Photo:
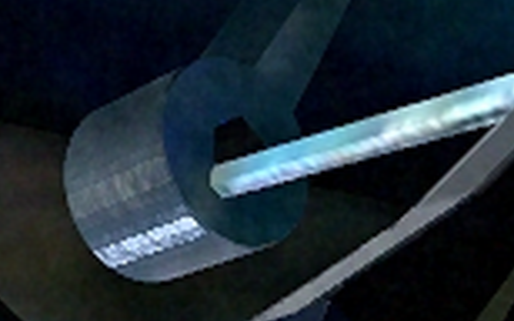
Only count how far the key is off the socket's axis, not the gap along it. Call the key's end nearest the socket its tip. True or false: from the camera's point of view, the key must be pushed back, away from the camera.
True
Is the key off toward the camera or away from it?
toward
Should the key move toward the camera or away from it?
away
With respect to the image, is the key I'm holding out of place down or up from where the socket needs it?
down
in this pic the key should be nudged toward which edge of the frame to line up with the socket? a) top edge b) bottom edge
a
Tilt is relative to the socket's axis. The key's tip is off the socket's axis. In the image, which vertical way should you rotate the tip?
Down
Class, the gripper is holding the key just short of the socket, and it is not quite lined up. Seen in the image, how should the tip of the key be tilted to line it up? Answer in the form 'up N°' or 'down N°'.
down 3°
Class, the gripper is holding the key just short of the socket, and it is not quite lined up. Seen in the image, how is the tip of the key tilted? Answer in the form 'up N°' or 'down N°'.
up 3°
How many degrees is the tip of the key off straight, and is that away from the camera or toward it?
7°, away from the camera
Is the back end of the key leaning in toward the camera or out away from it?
toward
